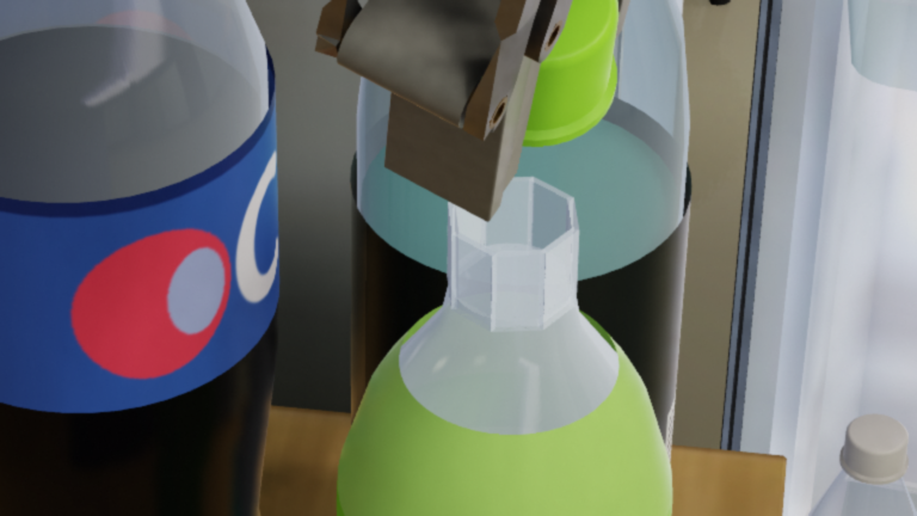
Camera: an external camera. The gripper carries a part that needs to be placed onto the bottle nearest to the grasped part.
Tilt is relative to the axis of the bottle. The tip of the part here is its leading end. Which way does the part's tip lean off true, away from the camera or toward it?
Away
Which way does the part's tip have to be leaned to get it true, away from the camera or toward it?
Toward
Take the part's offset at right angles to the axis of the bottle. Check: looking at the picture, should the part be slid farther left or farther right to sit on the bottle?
Farther left
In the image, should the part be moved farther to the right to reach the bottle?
No
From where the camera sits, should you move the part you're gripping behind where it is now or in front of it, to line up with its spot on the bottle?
Behind
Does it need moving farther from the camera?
Yes.
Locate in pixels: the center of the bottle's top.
(513, 215)
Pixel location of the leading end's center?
(529, 76)
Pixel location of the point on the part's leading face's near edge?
(525, 146)
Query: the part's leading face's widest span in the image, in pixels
174 px
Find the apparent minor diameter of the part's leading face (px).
137 px
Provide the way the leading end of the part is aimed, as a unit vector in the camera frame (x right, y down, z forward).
[-0.05, 0.57, 0.82]
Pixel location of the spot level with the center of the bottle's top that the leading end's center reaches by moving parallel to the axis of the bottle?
(523, 235)
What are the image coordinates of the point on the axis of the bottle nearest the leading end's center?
(518, 56)
